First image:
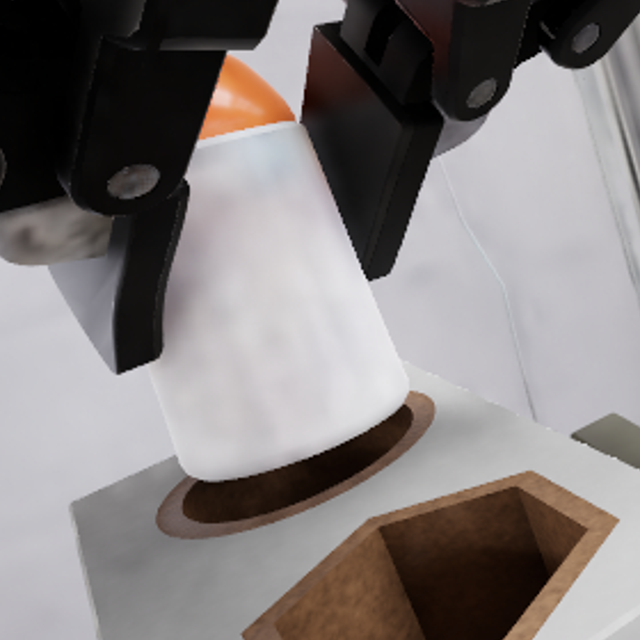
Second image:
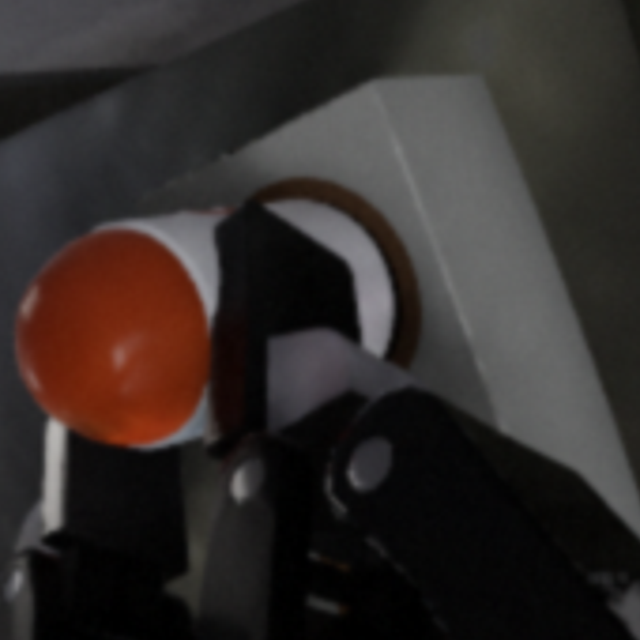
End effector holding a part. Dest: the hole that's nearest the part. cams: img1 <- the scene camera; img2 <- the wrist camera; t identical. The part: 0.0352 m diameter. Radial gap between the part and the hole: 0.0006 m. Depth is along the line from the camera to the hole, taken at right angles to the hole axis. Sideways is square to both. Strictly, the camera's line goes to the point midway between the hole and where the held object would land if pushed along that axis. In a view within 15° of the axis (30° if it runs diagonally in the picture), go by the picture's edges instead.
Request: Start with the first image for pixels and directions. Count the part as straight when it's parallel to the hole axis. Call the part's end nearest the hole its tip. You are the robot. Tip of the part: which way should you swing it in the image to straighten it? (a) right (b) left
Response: a
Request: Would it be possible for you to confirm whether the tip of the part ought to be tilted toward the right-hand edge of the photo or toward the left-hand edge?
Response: It ought to be tilted toward the right-hand edge.
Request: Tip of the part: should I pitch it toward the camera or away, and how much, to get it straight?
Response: Away, 5°
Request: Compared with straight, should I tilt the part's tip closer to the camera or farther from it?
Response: Farther from the camera.
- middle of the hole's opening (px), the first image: [301, 455]
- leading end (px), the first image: [304, 433]
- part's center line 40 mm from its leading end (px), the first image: [210, 190]
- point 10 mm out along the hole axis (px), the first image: [276, 400]
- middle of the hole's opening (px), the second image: [310, 301]
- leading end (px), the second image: [308, 301]
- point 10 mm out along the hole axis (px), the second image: [277, 313]
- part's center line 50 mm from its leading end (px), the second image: [105, 340]
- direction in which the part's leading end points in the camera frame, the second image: [0.57, 0.05, 0.82]
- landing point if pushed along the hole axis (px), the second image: [317, 297]
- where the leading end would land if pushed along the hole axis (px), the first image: [311, 450]
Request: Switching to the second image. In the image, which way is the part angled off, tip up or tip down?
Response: Tip down
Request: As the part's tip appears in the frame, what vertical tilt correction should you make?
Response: Tip tilted up
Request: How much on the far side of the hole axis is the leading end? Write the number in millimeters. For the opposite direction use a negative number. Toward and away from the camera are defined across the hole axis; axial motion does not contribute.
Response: -1.8
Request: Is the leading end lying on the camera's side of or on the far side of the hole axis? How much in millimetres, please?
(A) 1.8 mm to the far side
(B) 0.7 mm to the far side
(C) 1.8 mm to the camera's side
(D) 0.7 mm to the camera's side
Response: C
